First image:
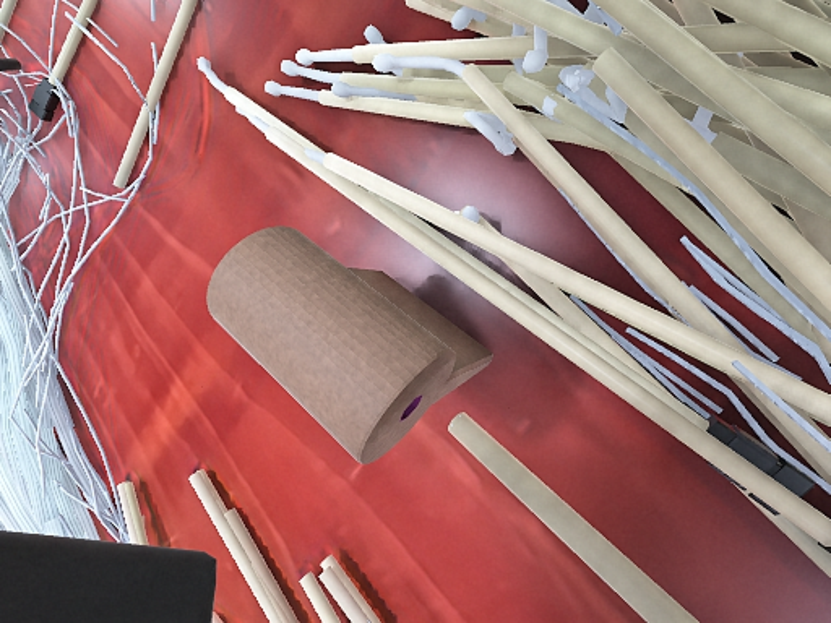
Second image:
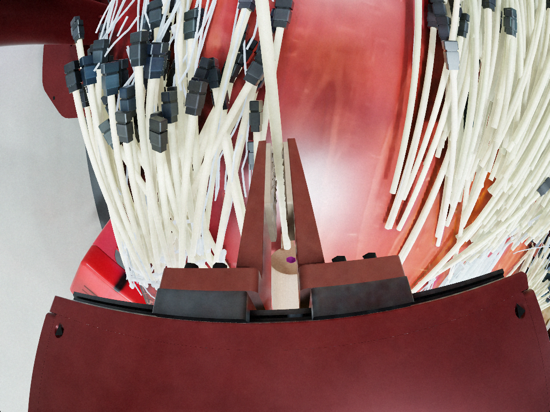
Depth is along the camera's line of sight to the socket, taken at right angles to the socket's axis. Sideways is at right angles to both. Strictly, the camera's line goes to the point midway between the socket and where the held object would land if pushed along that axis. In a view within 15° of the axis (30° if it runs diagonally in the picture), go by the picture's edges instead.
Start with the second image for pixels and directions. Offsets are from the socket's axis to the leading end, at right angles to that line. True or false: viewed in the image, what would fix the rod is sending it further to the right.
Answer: True

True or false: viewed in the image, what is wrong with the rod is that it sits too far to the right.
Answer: False

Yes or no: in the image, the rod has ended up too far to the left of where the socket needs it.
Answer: Yes

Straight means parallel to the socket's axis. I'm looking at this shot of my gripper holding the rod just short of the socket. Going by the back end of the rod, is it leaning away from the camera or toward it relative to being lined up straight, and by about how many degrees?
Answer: Toward the camera, 15°

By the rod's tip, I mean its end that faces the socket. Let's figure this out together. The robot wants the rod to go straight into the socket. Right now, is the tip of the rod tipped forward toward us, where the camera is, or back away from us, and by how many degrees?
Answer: Back away from us, 15 degrees.

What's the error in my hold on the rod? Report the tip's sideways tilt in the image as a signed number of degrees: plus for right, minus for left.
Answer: 3°

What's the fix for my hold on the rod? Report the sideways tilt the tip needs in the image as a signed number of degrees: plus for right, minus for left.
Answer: -3°

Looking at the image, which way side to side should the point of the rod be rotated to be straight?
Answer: Left

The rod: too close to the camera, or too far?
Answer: Too far
